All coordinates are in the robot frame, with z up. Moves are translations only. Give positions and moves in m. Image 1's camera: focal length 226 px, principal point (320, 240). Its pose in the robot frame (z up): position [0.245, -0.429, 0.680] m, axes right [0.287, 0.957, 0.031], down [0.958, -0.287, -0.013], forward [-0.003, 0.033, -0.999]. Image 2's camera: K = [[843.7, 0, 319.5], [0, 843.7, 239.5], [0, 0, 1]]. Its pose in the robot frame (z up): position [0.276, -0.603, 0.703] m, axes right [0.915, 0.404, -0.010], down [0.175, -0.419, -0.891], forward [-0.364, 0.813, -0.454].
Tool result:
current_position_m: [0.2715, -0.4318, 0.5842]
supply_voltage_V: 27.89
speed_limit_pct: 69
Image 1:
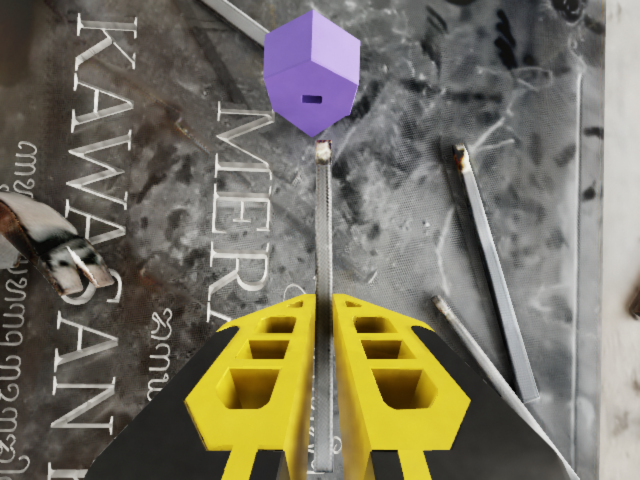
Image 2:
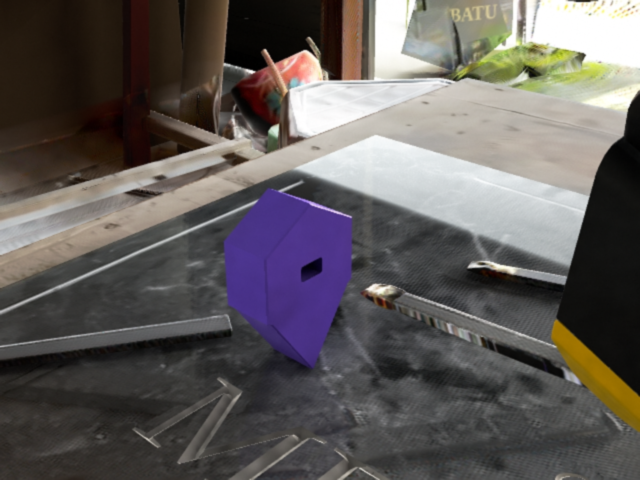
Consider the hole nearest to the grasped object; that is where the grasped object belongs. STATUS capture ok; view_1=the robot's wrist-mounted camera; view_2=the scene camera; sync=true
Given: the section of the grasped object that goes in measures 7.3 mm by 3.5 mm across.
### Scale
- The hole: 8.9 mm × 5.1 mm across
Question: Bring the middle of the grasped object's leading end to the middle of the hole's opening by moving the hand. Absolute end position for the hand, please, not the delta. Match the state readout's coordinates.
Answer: [0.2548, -0.4324, 0.5869]
